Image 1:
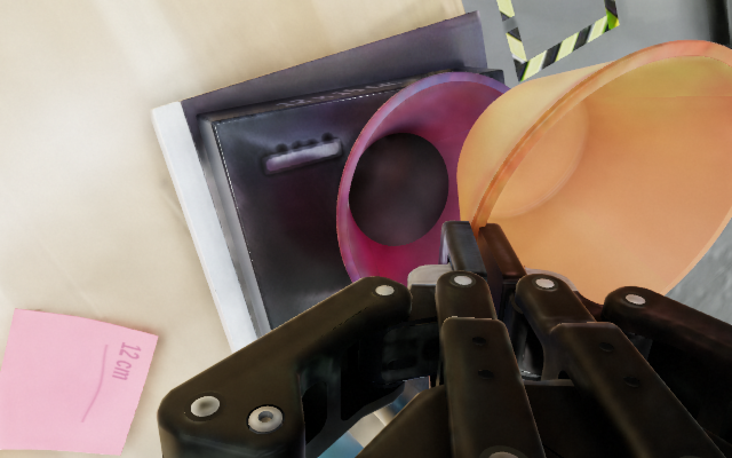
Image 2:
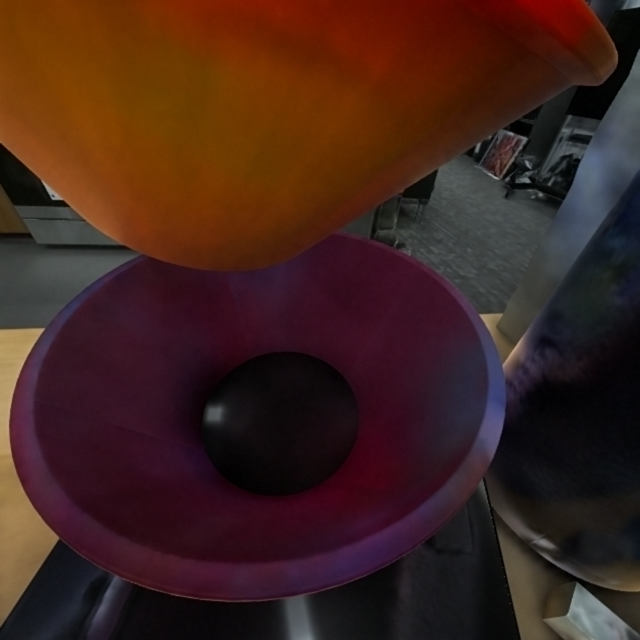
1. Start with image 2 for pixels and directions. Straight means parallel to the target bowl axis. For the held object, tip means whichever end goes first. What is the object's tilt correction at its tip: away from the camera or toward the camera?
The tip needs 15° toward the camera.
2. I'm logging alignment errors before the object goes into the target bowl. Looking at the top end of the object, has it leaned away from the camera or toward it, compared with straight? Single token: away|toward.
toward
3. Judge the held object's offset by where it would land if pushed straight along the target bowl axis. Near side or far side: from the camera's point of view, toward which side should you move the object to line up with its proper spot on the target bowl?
Near side
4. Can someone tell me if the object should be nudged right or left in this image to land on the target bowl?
It should be nudged right.
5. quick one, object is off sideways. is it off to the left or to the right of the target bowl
to the left
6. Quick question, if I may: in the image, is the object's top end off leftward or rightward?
It is off 15° rightward.
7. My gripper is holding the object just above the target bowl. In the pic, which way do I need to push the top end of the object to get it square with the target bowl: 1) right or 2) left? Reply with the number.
2
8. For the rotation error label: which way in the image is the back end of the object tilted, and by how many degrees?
Right, 15°
